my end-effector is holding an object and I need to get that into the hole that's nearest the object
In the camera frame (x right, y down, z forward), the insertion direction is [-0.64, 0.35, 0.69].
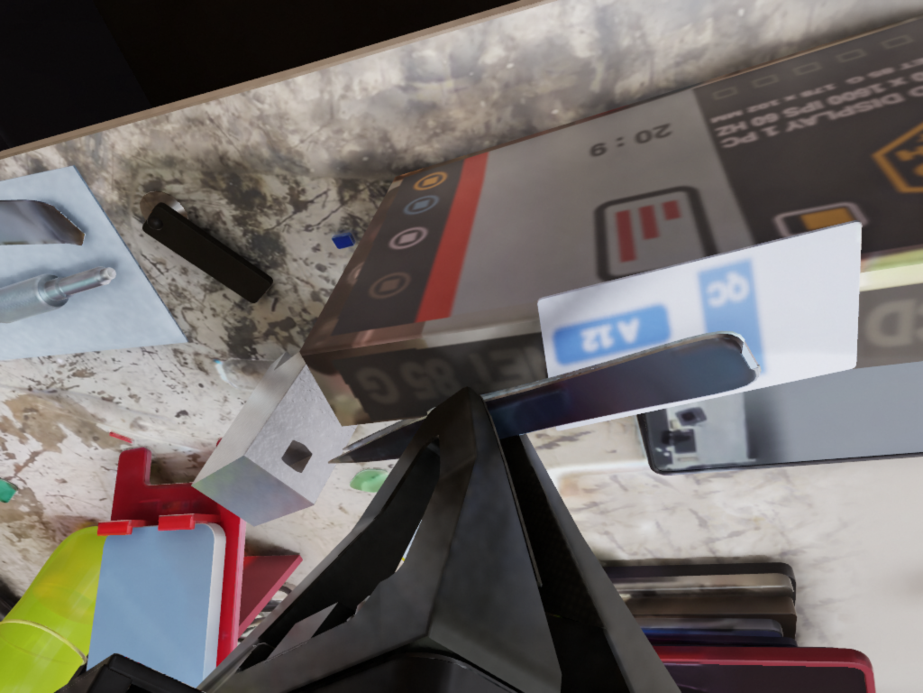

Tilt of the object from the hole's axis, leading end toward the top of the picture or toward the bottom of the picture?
up
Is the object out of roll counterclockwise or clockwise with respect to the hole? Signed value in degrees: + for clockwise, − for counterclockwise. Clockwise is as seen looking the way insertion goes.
+16
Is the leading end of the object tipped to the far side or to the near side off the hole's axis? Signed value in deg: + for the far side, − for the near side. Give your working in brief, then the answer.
If it were straight, the object would be seen about 32° from end-on
It's seen about 25° from end-on
Its back end leans 32 - 25 = 7° to the near side, so its leading end points to the far side
Final answer: +7
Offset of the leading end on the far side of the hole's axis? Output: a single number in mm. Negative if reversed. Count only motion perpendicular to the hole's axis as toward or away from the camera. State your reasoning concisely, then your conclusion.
Leading end at [336, 455], hole at [297, 455]
Gap along the axis ≈ 17.8 mm
Pushed straight in, it lands at [311, 466]
Its miss has a component of 8.5 px to the far side
Scale that way ≈ 2.53 px/mm
Offset = 8.5 / 2.53 = 3.4 mm
Final answer: +3.4
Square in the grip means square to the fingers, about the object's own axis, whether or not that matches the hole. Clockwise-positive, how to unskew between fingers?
-19°
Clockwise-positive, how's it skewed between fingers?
+19°
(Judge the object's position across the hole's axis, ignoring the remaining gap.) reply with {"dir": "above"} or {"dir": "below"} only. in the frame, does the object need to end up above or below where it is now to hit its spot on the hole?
{"dir": "above"}
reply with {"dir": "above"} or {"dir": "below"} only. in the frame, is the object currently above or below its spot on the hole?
{"dir": "below"}
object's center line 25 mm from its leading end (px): [370, 447]
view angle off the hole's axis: 29°
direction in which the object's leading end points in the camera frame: [-0.59, 0.25, 0.77]
